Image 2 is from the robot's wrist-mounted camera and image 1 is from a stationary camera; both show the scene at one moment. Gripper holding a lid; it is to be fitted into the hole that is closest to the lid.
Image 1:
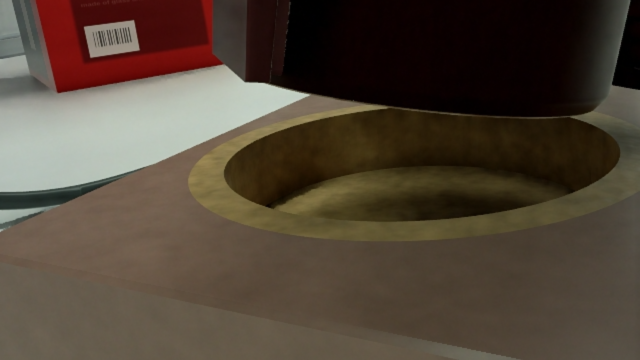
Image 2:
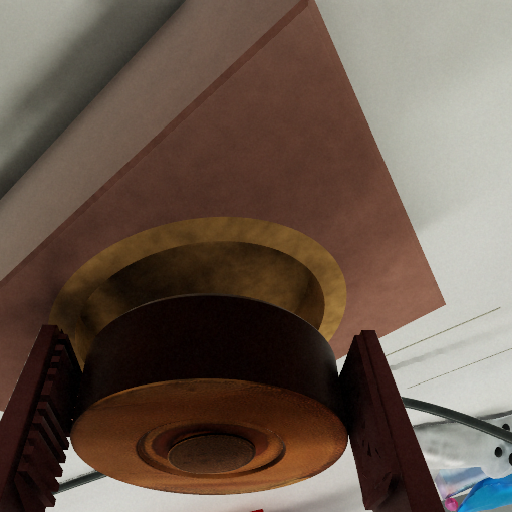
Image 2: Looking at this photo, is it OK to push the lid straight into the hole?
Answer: No. Tilt the lid's rear end 11° right and 3° away from the camera, pivoting on its leading end. Then guide it straight in.
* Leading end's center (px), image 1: [409, 82]
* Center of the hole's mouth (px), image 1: [412, 147]
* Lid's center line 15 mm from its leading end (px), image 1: [419, 12]
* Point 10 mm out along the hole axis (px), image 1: [410, 104]
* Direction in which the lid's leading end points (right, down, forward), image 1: [-0.09, 0.96, 0.28]
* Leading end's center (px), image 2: [213, 373]
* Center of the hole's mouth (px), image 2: [206, 338]
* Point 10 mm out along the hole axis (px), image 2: [211, 362]
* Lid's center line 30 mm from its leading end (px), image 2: [212, 458]
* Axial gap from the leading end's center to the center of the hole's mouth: 15 mm
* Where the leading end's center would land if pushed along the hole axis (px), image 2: [206, 337]
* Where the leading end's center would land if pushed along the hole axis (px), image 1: [413, 148]
